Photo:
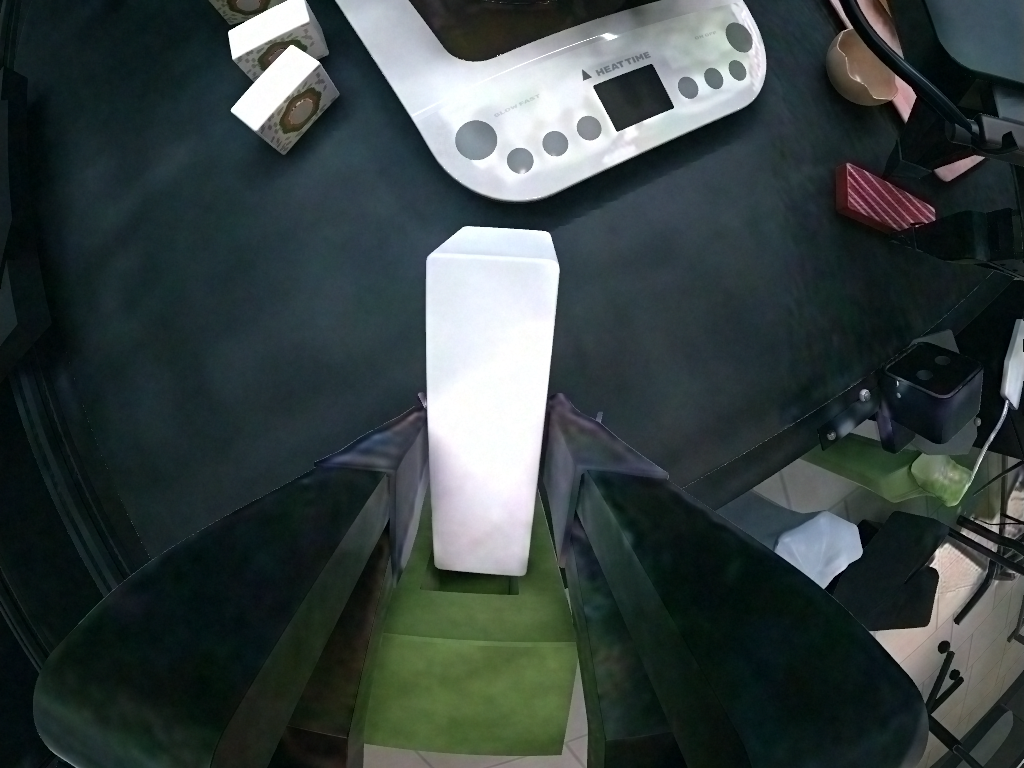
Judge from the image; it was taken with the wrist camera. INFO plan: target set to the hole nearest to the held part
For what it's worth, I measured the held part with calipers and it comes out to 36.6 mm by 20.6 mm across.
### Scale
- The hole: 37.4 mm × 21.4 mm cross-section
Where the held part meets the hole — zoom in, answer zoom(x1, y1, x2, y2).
zoom(260, 90, 890, 720)
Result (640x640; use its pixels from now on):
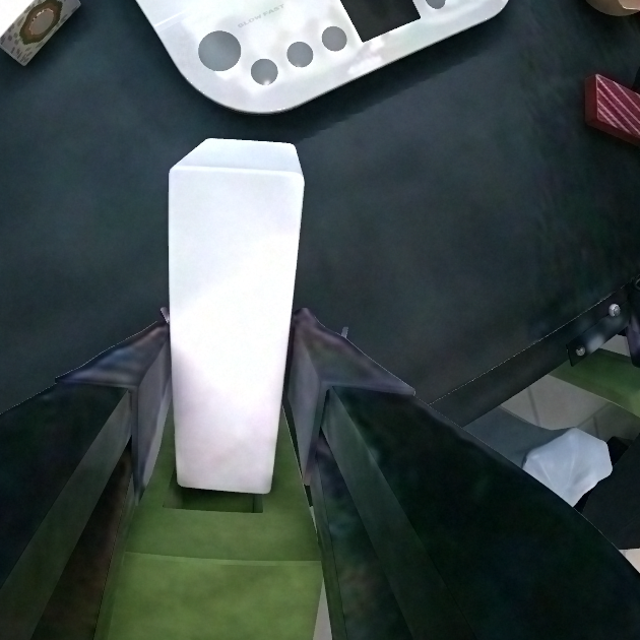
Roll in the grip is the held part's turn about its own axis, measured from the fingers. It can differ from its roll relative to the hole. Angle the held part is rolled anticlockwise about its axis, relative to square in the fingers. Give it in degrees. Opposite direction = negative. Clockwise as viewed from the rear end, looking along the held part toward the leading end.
-3.6
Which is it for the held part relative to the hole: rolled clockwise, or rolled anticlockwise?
Clockwise
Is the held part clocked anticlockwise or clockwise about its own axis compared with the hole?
Clockwise
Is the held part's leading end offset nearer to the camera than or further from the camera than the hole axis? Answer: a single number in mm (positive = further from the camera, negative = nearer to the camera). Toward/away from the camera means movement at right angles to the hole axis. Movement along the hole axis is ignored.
3.4
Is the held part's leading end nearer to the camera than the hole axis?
No
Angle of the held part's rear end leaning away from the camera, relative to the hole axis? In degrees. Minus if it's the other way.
-20.1
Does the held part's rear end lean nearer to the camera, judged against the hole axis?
Yes
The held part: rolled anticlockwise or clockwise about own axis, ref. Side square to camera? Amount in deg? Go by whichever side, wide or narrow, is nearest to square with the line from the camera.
3.3° clockwise
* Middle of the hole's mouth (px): (216, 472)
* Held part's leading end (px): (230, 437)
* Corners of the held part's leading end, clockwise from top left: (199, 390), (272, 396), (270, 495), (176, 487)
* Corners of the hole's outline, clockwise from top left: (182, 441), (257, 445), (263, 513), (162, 507)
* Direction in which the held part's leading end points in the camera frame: [-0.06, 0.90, 0.43]
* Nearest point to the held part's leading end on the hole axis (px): (217, 442)
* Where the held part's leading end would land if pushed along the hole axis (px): (229, 467)
